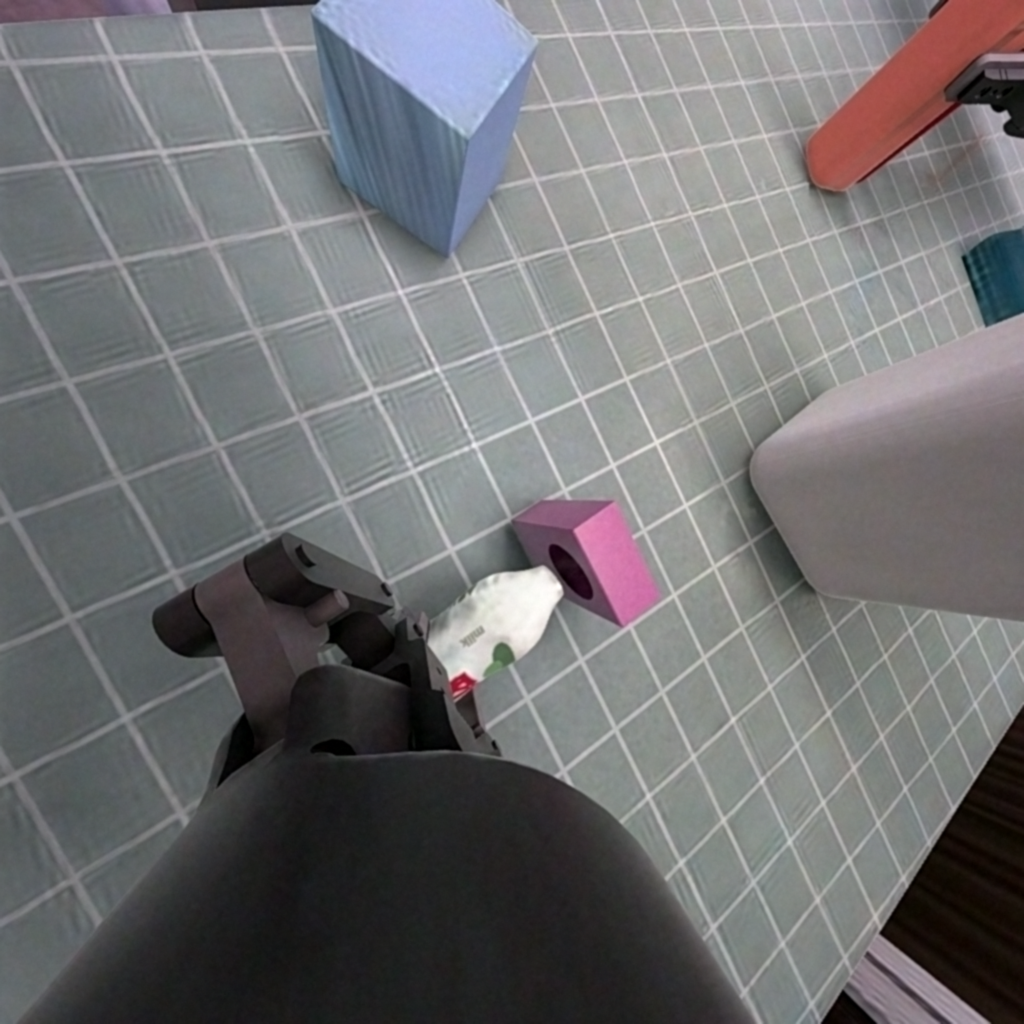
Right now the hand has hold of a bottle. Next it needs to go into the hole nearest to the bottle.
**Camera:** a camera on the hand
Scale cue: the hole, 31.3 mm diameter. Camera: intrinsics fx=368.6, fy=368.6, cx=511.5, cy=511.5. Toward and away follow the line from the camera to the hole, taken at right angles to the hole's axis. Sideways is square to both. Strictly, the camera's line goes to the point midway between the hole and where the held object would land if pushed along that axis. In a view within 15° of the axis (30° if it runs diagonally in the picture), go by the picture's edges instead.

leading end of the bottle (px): [553, 579]
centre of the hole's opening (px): [569, 571]
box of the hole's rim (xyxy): [548, 543, 593, 600]
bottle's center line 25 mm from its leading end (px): [511, 609]
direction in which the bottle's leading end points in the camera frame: [0.82, -0.53, 0.23]
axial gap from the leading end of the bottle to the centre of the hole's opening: 6.1 mm
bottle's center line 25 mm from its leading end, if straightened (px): [512, 609]

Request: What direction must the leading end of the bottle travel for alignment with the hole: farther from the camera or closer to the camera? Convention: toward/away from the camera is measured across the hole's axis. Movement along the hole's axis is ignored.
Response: closer

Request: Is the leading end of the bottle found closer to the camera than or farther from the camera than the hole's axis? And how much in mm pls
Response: 8.0 mm farther

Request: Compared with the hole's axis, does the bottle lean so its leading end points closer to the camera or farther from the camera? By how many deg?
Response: 4° closer
